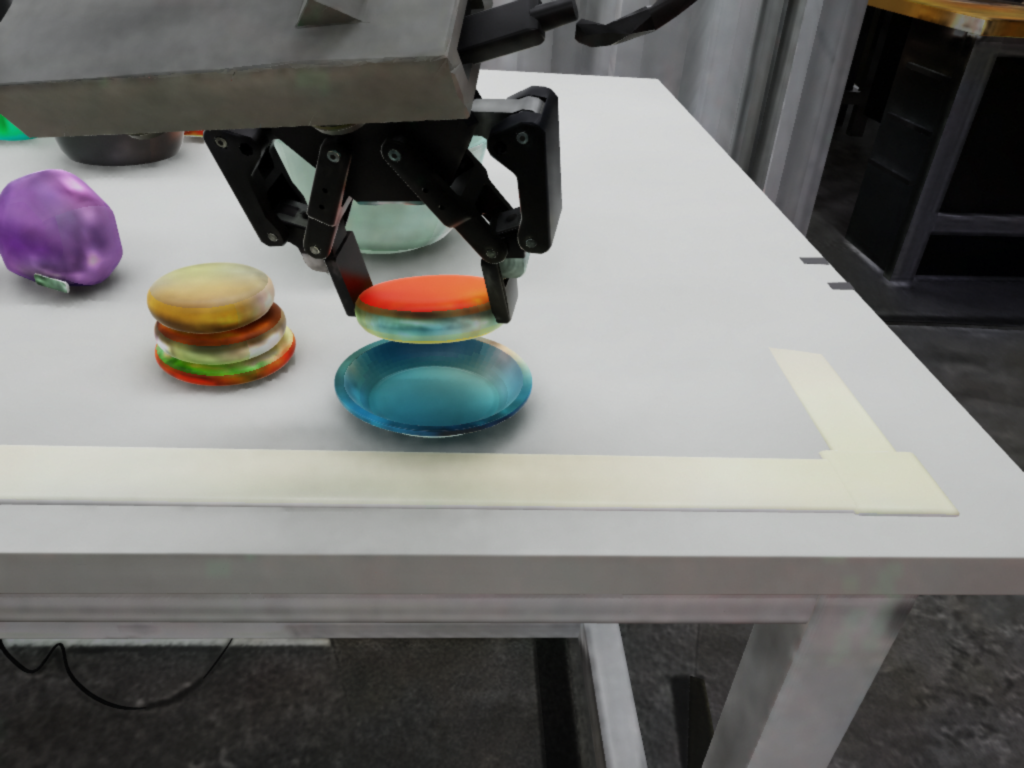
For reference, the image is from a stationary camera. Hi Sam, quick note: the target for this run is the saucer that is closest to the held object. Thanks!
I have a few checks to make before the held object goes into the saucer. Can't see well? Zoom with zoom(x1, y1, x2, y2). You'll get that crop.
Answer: zoom(260, 190, 570, 500)
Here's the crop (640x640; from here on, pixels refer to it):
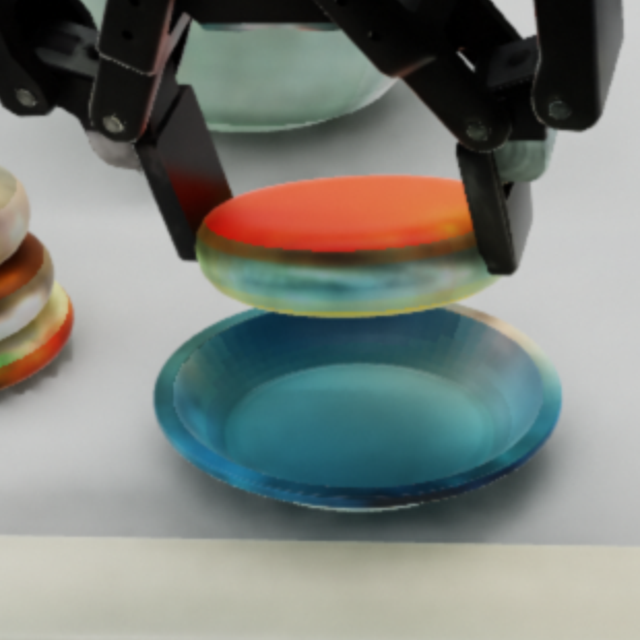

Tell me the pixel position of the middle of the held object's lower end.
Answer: (359, 281)

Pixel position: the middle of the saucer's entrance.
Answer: (359, 386)

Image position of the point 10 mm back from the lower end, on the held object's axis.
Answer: (357, 240)

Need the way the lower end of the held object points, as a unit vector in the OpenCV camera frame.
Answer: [0.03, 0.93, 0.36]

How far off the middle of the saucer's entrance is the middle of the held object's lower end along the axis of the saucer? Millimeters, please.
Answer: 29.5 mm

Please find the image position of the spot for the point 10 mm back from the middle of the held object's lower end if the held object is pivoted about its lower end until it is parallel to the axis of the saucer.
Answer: (359, 244)

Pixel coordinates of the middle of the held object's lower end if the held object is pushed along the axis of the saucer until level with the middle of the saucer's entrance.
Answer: (359, 386)

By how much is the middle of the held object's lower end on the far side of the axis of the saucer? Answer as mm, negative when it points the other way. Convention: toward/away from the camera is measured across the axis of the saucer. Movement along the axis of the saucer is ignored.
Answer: 0.1

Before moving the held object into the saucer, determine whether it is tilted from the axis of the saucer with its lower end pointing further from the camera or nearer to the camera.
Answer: nearer

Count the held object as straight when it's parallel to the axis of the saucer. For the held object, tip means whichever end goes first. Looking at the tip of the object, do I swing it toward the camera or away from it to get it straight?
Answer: Away

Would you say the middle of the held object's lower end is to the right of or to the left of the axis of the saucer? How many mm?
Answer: right, 0.1 mm

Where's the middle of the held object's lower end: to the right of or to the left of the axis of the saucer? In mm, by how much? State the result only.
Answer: right, 0.1 mm
